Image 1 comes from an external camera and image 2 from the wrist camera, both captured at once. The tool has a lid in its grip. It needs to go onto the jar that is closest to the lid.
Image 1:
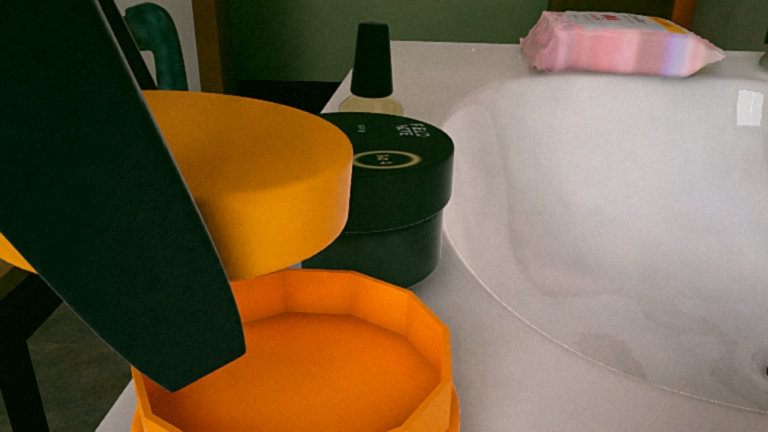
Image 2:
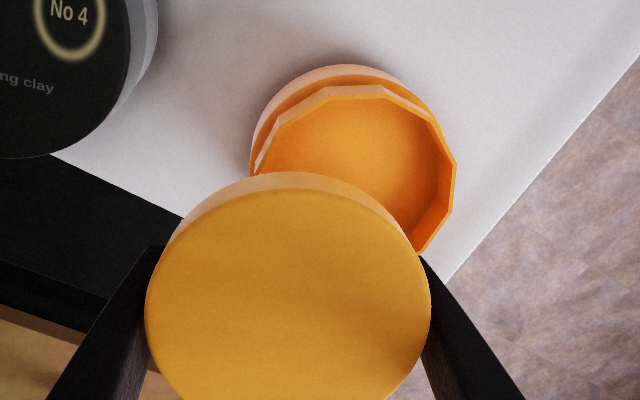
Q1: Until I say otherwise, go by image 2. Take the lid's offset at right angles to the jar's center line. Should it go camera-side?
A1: Yes.
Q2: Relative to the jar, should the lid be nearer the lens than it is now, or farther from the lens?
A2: Nearer
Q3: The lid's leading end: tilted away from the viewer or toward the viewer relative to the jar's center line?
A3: away
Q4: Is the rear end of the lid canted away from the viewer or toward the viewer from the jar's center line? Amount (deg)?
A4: toward, 5°
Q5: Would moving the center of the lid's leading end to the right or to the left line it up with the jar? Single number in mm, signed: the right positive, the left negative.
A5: 25.2
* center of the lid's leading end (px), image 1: (173, 205)
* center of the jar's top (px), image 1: (297, 344)
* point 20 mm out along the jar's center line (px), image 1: (292, 261)
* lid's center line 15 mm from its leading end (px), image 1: (172, 137)
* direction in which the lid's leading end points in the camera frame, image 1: [-0.10, 0.92, 0.38]
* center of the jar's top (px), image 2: (356, 194)
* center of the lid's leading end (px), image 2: (289, 293)
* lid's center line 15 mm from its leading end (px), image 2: (291, 323)
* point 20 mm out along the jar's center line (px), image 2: (366, 223)
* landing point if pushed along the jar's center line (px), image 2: (288, 246)
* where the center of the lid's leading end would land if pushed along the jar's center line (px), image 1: (187, 310)
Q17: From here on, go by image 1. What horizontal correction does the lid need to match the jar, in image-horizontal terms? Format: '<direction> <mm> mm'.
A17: right 22.7 mm
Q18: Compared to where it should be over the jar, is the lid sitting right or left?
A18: left
